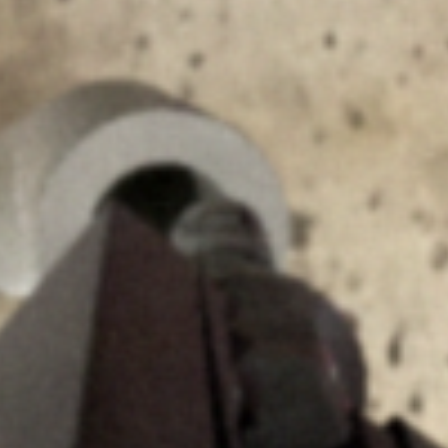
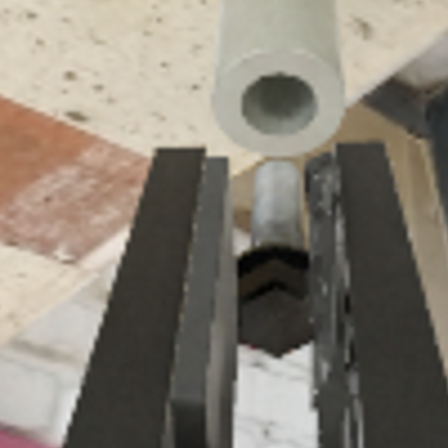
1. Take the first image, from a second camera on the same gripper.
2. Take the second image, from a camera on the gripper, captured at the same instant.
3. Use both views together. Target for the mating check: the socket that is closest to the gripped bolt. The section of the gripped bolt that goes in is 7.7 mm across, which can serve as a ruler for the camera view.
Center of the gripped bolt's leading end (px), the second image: (277, 181)

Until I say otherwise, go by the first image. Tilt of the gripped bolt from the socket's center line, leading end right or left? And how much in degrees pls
6.3° right
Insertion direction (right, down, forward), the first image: [-0.15, 0.07, 0.99]
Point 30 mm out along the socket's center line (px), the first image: (219, 298)
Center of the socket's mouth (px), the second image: (279, 105)
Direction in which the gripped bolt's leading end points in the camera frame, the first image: [-0.04, -0.07, 1.00]
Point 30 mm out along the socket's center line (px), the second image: (280, 221)
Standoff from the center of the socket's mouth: 0.0171 m
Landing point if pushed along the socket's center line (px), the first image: (187, 214)

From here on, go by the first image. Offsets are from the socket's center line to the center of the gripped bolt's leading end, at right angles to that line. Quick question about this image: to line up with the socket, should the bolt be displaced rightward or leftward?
It should be displaced leftward.
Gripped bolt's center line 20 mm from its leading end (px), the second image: (277, 249)

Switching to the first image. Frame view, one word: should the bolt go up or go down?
down

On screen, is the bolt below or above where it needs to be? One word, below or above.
above

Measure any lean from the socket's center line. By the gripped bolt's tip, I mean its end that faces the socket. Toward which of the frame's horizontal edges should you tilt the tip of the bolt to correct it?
Toward the bottom edge
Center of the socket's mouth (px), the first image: (163, 236)
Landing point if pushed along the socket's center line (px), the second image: (277, 118)
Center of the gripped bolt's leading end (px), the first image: (218, 243)
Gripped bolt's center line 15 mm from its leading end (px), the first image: (230, 304)
